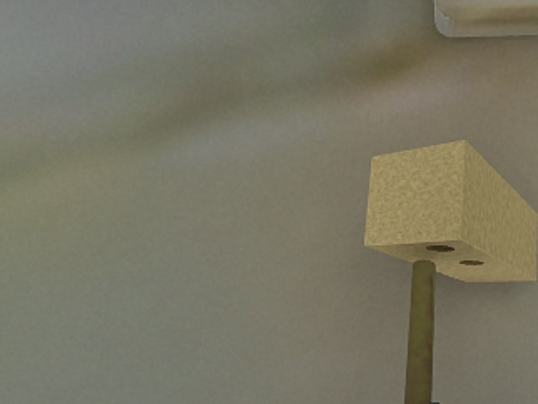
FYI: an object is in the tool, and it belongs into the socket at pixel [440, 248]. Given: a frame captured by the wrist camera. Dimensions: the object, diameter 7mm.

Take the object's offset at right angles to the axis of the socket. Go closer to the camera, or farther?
Closer.
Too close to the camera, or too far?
Too far.
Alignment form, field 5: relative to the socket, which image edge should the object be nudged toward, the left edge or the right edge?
Right edge
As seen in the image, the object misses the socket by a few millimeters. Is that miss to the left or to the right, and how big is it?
To the left, 4 mm
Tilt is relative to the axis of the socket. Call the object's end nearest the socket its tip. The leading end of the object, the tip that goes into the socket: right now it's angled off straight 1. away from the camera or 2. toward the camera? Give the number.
1
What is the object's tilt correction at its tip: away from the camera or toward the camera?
The tip needs 18.6° toward the camera.
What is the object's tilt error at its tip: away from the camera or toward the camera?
The tip is off by 18.6° away from the camera.
